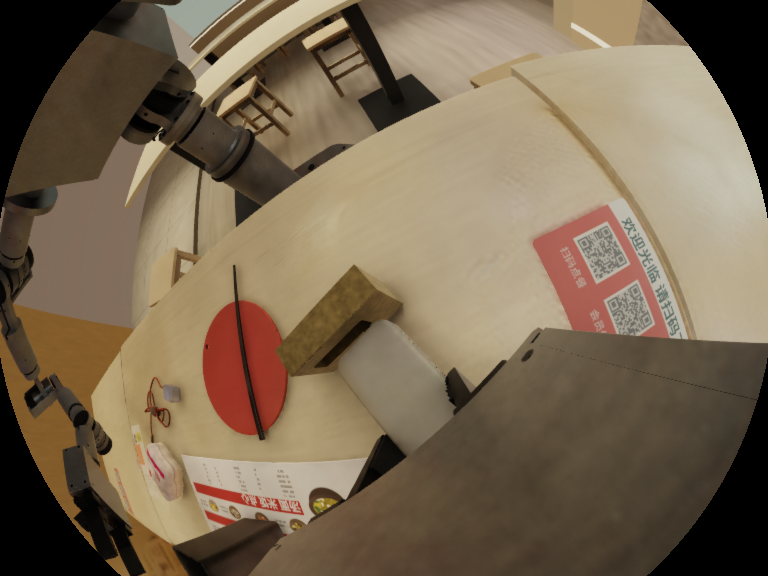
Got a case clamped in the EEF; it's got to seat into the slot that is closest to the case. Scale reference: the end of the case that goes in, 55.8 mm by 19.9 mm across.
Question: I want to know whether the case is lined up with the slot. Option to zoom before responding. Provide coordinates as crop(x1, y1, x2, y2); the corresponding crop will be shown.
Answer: crop(240, 240, 470, 470)
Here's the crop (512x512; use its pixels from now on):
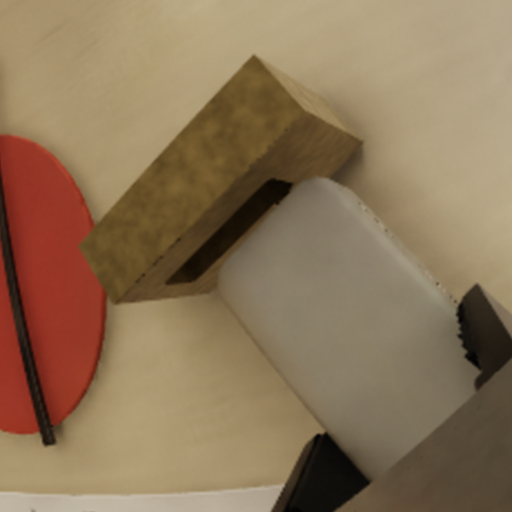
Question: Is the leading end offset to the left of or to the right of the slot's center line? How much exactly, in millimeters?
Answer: 13.8 mm right
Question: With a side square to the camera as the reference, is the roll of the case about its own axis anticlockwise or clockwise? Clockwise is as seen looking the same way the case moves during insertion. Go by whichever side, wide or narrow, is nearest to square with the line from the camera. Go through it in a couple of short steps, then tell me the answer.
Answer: Across its leading end, its midline runs from (229, 271) to (315, 179)
Square to the camera, that would run from (221, 267) to (321, 185)
So it's rolled about 16° anticlockwise
Answer: anticlockwise
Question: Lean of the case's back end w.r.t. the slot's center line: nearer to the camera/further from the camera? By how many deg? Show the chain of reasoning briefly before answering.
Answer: If it were straight, the case would be seen about 73° from end-on
It's seen about 65° from end-on
Its back end leans 73 - 65 = 8° nearer to the camera, so its leading end points further from the camera
Answer: 8° nearer
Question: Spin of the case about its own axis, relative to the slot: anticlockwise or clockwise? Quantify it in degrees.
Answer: 2° clockwise
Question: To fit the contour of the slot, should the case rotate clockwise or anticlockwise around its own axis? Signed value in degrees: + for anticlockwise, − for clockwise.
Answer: +2
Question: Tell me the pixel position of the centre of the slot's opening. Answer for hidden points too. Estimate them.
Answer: (228, 234)
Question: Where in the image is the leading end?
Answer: (271, 226)
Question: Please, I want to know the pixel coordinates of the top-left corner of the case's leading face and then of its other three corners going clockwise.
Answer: (303, 173), (326, 185), (243, 272), (213, 269)
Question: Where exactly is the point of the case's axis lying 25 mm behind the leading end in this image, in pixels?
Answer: (316, 279)
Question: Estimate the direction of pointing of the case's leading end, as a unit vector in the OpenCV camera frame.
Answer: [-0.62, -0.61, 0.50]
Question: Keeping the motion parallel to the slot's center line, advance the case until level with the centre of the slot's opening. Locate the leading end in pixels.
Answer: (251, 201)
